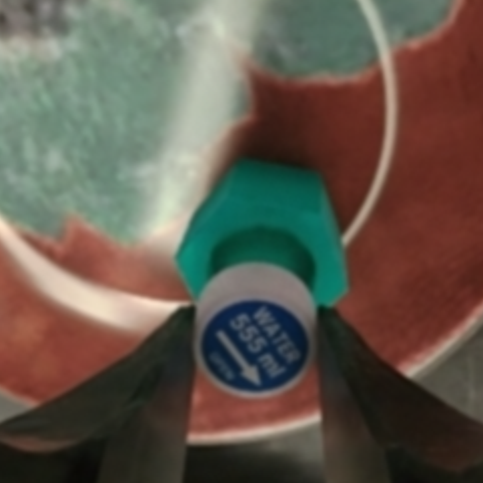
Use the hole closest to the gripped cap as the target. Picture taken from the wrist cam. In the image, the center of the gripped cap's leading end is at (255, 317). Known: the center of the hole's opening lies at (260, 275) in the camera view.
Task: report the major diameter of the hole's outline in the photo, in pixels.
111 px

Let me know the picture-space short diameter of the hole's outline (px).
95 px

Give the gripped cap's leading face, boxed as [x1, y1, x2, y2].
[196, 262, 315, 367]

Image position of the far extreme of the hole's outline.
(254, 320)

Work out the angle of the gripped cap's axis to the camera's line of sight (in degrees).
28.5 degrees

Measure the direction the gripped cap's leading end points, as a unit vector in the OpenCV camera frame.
[0.00, -0.41, 0.91]

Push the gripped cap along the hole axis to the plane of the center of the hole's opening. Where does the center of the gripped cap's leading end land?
(261, 279)

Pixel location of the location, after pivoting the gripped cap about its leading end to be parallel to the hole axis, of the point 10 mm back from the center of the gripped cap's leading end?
(252, 341)

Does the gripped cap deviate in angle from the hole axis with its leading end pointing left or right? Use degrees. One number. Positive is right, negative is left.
-3.1

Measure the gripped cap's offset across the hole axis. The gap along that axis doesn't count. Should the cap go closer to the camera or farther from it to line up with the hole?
Closer

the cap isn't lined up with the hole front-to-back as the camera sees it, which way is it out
back, away from the camera

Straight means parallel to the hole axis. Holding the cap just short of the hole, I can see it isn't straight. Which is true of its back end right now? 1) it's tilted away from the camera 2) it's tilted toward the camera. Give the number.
2

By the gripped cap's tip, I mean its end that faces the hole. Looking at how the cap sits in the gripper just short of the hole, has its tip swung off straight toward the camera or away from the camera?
Its tip has swung 6.6° away from the camera.
